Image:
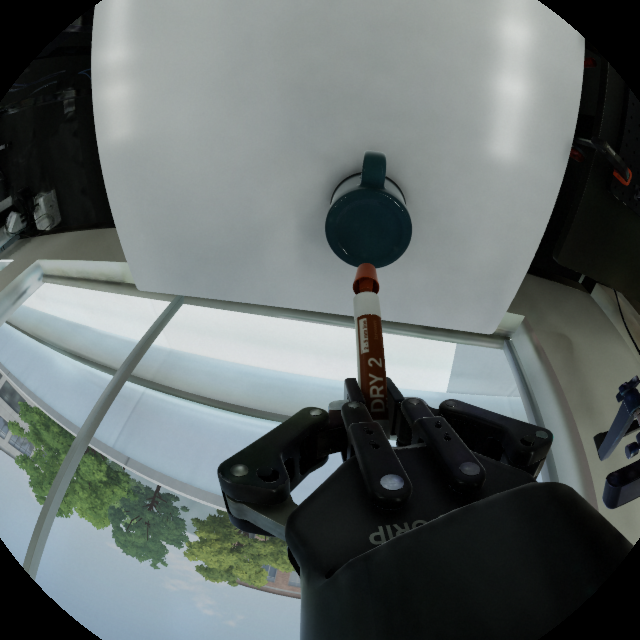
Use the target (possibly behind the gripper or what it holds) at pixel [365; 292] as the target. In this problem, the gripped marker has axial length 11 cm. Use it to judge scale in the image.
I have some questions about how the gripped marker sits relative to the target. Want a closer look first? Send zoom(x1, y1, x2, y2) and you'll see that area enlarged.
zoom(330, 260, 430, 360)
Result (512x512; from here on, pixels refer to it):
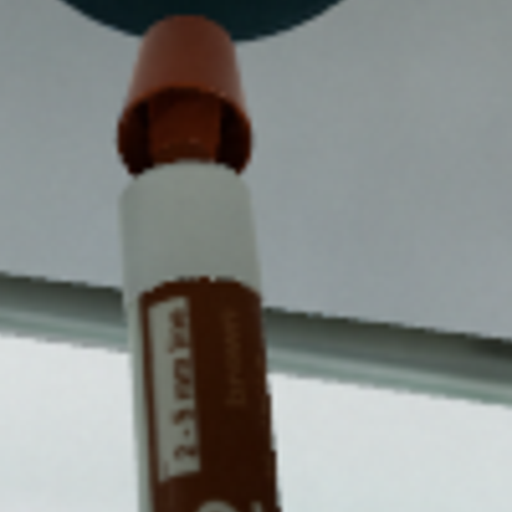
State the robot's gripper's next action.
Tilt the gripped marker's back end 7 degrees left and 22 degrees to the near side, pivoting on its leading end. Then slide it straight on.
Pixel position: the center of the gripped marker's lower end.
[183, 195]
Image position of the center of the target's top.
[183, 165]
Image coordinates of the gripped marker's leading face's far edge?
[179, 230]
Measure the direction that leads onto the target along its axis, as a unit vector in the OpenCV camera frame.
[0.16, -0.65, 0.74]
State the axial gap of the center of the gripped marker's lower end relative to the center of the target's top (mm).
4.6 mm
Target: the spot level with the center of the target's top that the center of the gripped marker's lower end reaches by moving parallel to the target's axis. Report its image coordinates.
[184, 175]
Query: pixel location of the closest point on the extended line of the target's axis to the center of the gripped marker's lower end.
[183, 186]
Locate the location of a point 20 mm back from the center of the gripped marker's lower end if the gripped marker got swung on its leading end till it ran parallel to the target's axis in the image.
[179, 294]
